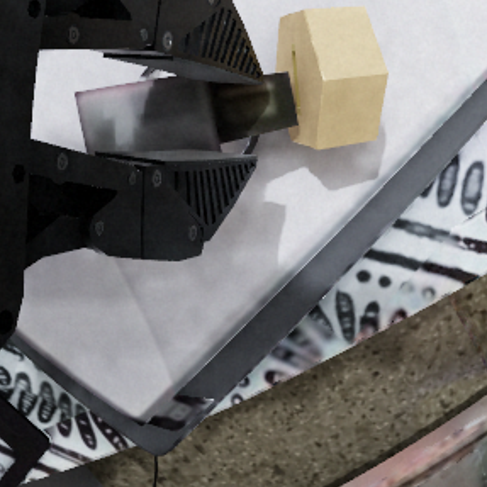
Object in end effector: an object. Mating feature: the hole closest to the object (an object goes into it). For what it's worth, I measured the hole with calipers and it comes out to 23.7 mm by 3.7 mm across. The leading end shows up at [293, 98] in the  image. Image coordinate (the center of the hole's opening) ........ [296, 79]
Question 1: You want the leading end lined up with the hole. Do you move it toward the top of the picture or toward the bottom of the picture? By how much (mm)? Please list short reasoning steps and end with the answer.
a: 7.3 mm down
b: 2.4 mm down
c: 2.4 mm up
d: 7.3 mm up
Leading end at [293, 98], hole at [296, 79]
Gap along the axis ≈ 2.6 mm
Pushed straight in, it lands at [299, 97]
Its miss has a component of 17.9 px toward the bottom of the picture
Scale that way ≈ 2.44 px/mm
Offset = 17.9 / 2.44 = 7.3 mm
Answer: d
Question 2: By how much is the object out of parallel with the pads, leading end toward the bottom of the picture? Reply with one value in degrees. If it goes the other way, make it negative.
-15
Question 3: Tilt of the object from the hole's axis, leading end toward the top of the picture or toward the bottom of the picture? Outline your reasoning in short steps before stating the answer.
Leading end at [293, 98]
50 mm back along its center line: [176, 121]
If it were straight, that would be at [172, 113]
The difference has a component of 8.0 px toward the bottom of the picture
At about 2.67 px/mm, that's 8.0 / 2.67 = 3.0 mm
Its rear end leans asin(3.0 / 50) = 3° that way, so its leading end points toward the top of the picture
Answer: up
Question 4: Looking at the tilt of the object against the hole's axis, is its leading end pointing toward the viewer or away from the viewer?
away
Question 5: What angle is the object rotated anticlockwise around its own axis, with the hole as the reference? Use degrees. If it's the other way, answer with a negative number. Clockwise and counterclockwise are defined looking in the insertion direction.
-2
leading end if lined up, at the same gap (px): [289, 80]
